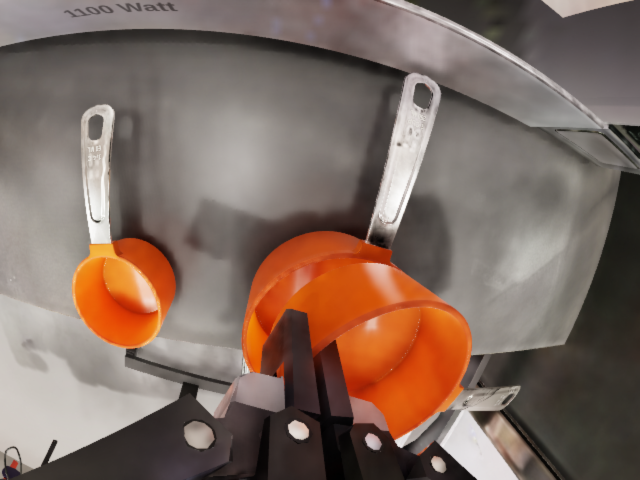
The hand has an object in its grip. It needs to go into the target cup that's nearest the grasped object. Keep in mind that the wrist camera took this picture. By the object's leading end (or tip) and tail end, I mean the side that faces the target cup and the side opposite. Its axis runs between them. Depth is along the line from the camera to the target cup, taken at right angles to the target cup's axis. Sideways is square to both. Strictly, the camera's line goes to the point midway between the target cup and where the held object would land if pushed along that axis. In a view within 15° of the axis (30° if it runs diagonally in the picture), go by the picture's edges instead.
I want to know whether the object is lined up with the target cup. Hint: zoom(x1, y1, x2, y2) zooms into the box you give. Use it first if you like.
zoom(150, 140, 490, 480)
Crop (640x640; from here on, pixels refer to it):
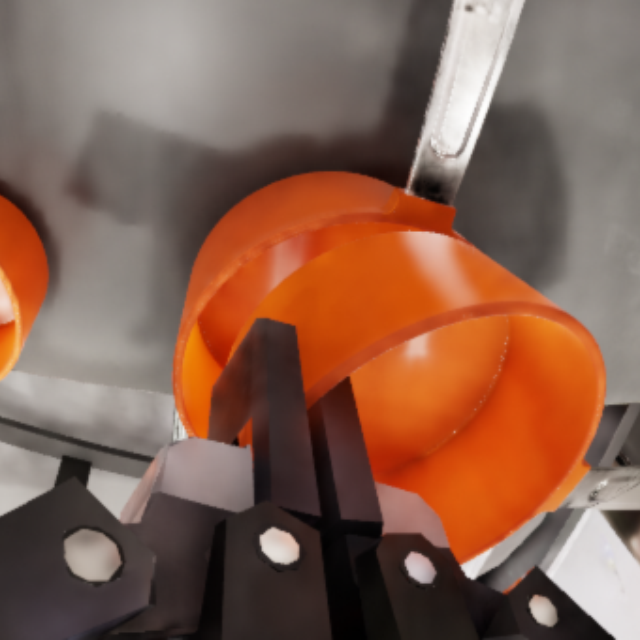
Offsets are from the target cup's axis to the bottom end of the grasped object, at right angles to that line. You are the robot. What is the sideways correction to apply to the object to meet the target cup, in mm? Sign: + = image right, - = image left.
-6.1 mm
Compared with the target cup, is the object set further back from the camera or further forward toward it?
Further forward
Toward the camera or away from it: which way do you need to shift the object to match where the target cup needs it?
Away
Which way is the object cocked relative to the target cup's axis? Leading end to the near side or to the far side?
Near side
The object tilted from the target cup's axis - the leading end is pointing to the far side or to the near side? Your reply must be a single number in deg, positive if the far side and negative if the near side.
-5.1
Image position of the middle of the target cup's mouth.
[355, 383]
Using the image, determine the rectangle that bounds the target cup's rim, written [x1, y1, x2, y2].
[181, 224, 509, 500]
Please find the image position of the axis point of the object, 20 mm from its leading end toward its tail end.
[414, 429]
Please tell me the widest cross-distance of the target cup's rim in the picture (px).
336
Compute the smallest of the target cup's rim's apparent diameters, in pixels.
266
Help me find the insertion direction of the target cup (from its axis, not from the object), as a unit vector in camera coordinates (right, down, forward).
[-0.16, -0.28, 0.95]
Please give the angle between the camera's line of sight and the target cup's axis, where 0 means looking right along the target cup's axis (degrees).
37.9
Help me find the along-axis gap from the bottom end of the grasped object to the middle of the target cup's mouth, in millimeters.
9.5
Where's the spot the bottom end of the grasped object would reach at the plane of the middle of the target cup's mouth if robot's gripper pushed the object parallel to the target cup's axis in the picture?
[369, 350]
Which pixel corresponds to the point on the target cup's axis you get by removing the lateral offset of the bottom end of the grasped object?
[363, 406]
